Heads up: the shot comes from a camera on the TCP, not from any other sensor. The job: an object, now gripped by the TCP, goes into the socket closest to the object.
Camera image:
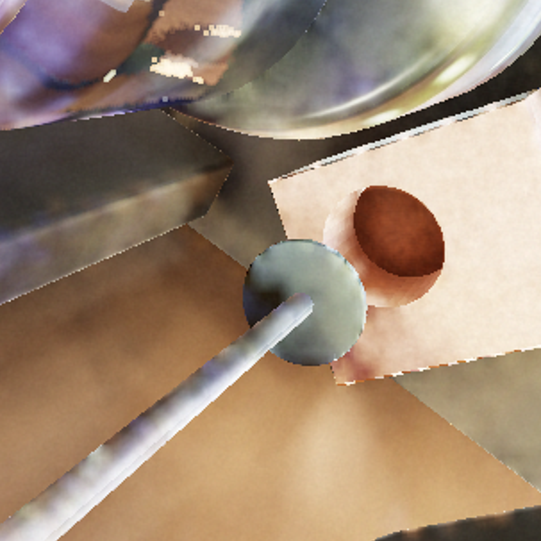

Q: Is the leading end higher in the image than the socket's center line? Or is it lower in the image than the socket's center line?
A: lower
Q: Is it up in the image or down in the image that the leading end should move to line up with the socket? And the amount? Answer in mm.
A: up, 4.0 mm
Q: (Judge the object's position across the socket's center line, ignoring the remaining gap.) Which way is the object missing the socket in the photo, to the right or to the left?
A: It's missing it to the left.
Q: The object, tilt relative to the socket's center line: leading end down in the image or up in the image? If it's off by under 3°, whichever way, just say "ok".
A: ok
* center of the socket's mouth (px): [381, 247]
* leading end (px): [304, 301]
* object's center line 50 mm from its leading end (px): [189, 397]
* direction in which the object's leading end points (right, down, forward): [0.40, -0.17, 0.90]
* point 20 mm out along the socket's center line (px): [358, 268]
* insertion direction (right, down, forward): [0.39, -0.18, 0.90]
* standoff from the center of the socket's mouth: 33.7 mm
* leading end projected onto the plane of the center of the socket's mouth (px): [351, 260]
